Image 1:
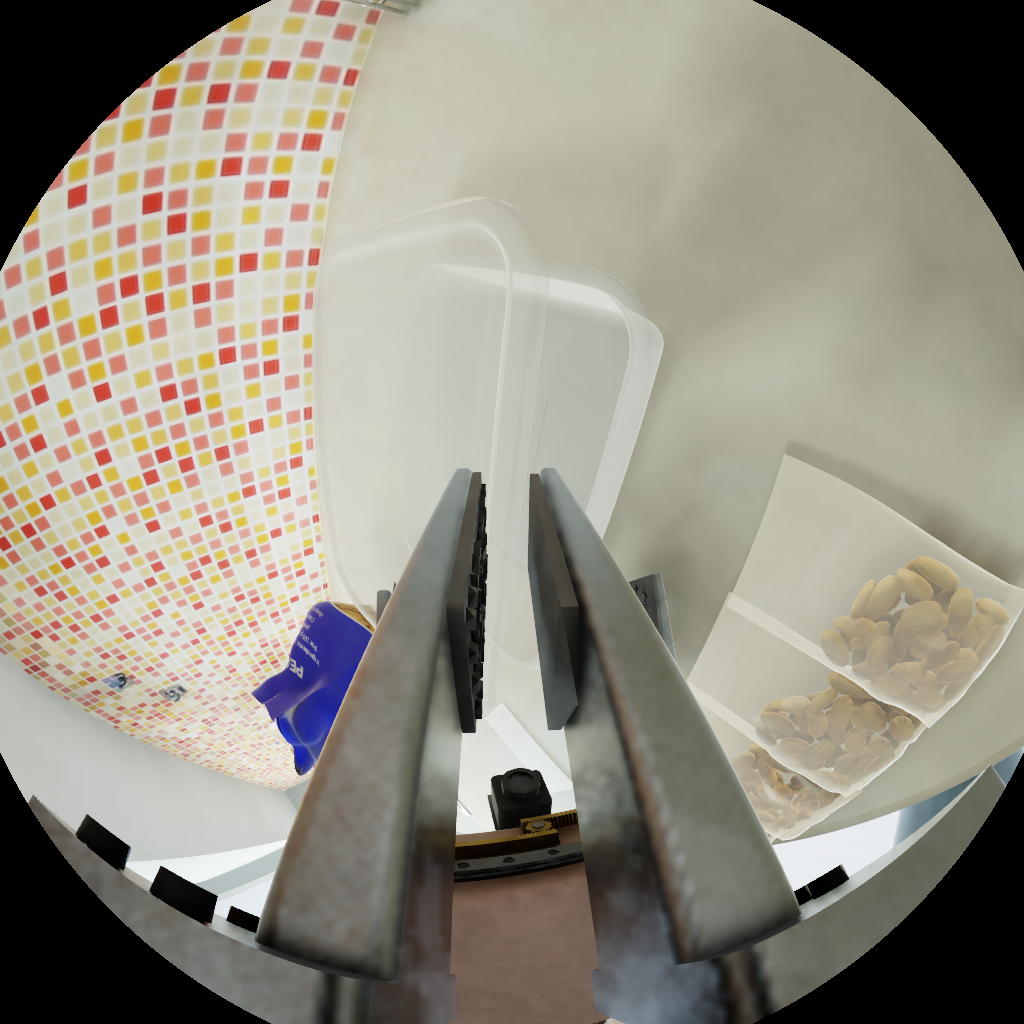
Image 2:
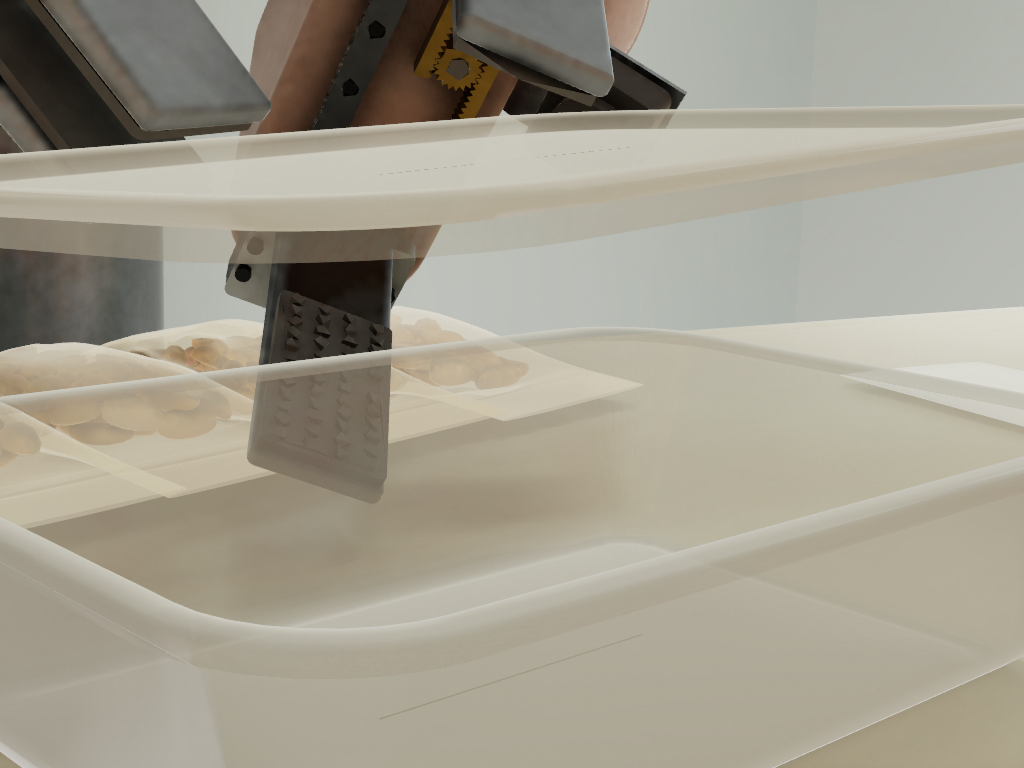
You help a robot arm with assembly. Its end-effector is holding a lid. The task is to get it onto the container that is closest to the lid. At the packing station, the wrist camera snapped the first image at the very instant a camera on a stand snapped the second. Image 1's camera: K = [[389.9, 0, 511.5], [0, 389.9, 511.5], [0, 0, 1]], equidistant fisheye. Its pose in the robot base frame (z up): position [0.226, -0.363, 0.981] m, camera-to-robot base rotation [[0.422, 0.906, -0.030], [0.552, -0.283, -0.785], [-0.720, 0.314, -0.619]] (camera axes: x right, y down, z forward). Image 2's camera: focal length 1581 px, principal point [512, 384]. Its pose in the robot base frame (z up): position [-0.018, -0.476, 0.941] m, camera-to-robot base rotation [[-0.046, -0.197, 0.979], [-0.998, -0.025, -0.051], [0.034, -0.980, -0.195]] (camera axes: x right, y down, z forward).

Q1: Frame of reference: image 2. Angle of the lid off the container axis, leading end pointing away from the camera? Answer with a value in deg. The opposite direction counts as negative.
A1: 0
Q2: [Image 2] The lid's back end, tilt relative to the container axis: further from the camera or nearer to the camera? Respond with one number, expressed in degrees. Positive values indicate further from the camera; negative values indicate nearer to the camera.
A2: 0
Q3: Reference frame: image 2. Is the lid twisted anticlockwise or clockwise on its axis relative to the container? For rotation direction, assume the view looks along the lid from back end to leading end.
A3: anticlockwise
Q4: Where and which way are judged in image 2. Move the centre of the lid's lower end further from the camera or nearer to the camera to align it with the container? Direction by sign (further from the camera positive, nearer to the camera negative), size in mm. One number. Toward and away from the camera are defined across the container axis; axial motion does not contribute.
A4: +7.7
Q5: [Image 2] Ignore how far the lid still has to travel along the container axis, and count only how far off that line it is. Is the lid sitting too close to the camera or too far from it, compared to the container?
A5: Too close
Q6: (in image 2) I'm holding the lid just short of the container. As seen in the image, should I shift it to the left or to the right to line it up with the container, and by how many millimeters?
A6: To the right, 3.4 mm
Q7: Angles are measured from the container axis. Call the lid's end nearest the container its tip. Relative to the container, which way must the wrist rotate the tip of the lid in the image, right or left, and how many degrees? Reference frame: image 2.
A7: Left, 4 degrees
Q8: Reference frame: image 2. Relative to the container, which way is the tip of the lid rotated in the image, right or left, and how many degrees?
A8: Right, 4 degrees
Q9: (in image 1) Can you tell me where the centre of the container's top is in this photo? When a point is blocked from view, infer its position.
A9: [472, 476]
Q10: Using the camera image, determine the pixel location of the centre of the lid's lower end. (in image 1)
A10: [388, 480]
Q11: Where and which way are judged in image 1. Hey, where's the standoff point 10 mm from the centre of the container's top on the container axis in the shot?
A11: [452, 483]
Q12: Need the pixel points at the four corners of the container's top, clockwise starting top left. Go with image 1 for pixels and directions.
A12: [411, 251], [667, 284], [536, 686], [403, 551]
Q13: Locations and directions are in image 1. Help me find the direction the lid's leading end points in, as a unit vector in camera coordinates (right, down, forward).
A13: [0.68, -0.29, 0.68]
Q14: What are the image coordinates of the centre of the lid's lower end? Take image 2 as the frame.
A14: [514, 171]
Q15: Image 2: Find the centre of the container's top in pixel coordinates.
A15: [530, 422]
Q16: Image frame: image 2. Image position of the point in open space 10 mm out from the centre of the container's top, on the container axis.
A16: [533, 353]
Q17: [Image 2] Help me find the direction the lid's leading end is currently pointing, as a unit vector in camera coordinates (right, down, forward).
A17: [0.04, 0.98, 0.20]
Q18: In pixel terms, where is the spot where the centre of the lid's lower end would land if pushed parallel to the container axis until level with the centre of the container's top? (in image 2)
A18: [505, 434]
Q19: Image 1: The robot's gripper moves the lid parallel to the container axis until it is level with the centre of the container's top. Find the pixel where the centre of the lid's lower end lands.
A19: [469, 455]
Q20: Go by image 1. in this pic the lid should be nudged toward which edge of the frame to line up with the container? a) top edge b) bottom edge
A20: b
